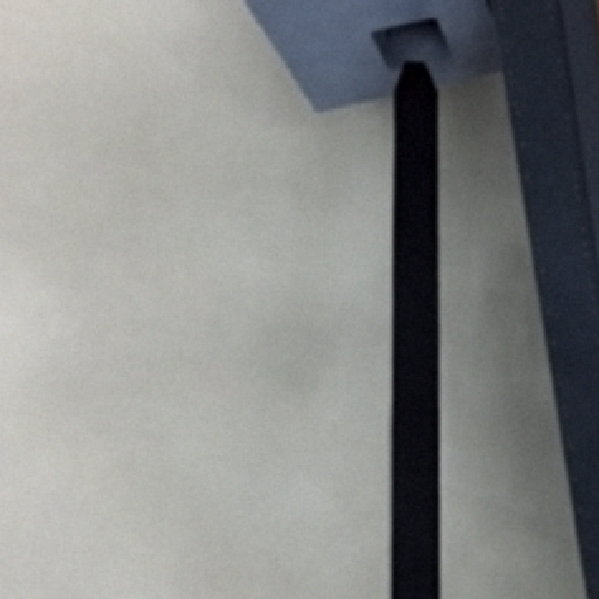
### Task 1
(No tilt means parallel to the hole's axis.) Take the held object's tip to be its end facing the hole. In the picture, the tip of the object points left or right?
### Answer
right
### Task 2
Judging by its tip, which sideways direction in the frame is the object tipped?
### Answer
Right
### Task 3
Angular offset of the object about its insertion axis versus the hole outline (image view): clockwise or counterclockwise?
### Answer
clockwise
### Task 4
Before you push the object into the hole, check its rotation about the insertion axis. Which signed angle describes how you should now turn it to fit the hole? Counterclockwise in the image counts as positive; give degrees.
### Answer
+20.9°
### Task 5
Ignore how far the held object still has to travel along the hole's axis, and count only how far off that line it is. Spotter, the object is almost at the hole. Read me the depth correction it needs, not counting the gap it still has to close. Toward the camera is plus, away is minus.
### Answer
+2.4 mm
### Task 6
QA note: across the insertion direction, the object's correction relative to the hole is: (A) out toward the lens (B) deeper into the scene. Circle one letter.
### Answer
A
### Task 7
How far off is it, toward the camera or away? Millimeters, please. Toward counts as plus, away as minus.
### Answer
-2.4 mm
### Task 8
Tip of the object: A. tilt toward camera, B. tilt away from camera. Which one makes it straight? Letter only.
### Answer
A
